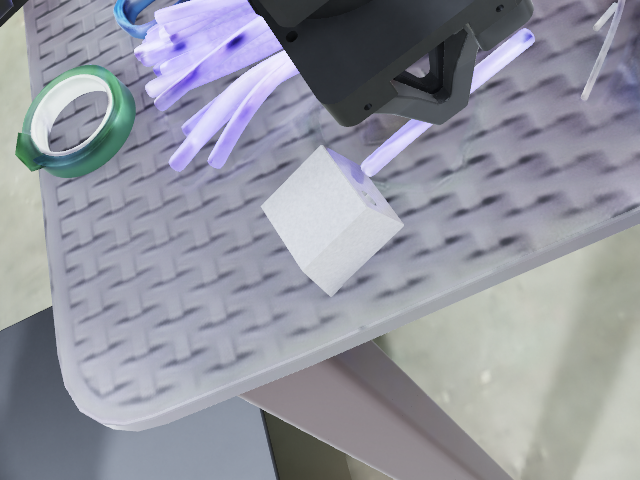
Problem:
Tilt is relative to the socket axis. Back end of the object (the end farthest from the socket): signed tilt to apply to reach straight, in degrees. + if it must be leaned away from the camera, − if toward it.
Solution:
-4°
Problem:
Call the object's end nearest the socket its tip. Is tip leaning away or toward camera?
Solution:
toward
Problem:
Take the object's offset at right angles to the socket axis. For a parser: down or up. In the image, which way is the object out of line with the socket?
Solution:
up
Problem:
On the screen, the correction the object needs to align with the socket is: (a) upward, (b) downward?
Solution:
(b) downward
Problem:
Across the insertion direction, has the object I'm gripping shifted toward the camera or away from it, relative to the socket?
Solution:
It has shifted away from the camera.
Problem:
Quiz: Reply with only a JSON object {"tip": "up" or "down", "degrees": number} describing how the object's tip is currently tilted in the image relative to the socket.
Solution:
{"tip": "up", "degrees": 5}
